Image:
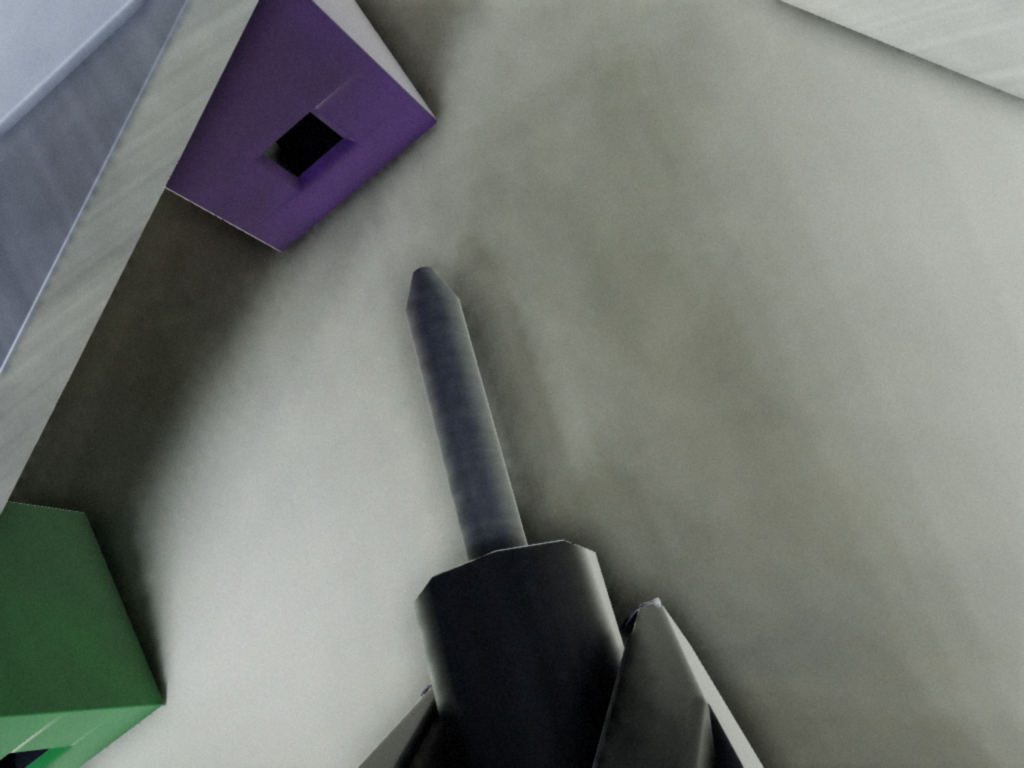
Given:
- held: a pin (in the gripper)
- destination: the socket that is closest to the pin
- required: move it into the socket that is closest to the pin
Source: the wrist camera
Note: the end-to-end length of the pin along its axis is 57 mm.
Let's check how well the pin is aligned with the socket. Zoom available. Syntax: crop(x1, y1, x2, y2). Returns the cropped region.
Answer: crop(170, 0, 790, 620)
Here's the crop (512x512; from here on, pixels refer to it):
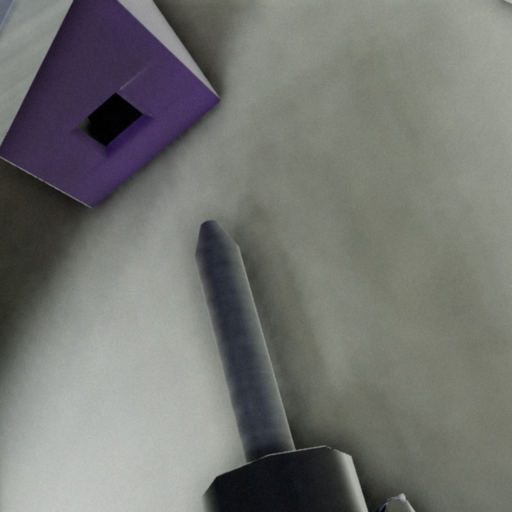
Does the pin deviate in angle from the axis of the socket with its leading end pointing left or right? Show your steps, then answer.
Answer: Leading end at [208, 223]
30 mm back along its center line: [277, 480]
If it were straight, that would be at [349, 449]
The difference has a component of 77.5 px left
At about 10.3 px/mm, that's 77.5 / 10.3 = 7.5 mm
Its back end leans asin(7.5 / 30) = 14° that way, so its leading end points right
So: right
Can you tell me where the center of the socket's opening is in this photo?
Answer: [112, 123]
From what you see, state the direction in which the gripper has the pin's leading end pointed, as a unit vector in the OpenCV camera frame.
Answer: [-0.26, -0.88, 0.41]
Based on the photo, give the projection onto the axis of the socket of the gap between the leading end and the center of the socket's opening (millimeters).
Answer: 17.9 mm
